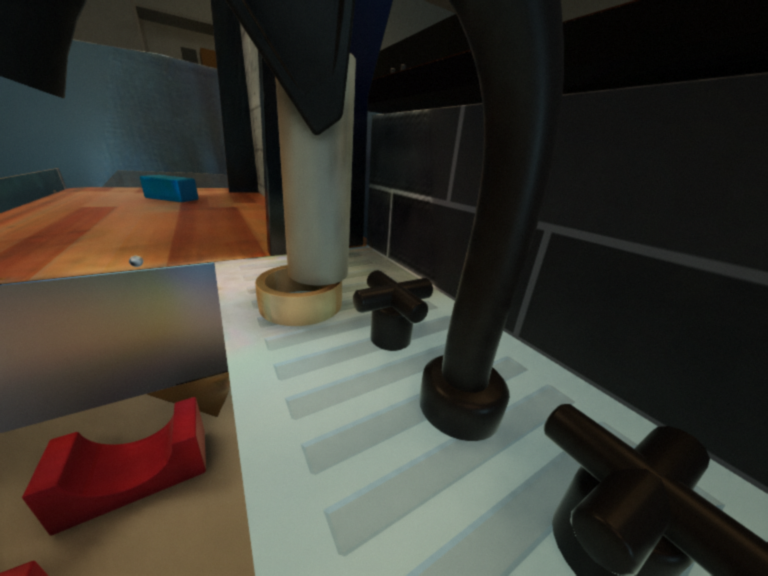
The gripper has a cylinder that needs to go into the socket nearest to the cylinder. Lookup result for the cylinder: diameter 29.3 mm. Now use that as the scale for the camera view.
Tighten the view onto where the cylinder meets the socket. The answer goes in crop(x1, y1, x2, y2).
crop(210, 140, 450, 380)
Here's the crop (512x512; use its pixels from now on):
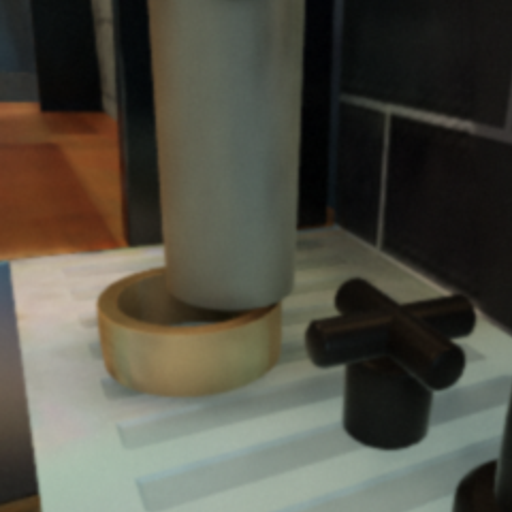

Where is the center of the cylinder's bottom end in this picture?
(231, 284)

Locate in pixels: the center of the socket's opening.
(192, 294)

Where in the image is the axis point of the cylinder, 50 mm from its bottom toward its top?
(228, 54)

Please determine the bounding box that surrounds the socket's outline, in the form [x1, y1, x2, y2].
[117, 269, 263, 326]

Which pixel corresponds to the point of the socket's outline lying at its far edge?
(192, 269)

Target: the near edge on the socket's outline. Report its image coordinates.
(191, 325)

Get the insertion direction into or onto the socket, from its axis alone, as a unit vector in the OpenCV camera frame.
[-0.07, 0.90, 0.42]

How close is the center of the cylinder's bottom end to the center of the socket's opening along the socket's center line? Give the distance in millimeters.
1.4 mm

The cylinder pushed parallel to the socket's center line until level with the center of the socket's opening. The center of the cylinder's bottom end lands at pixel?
(232, 289)

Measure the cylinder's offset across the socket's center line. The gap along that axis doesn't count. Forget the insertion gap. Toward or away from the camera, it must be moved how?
Toward the camera

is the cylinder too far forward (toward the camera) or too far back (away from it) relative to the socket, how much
too far back, 2.1 mm
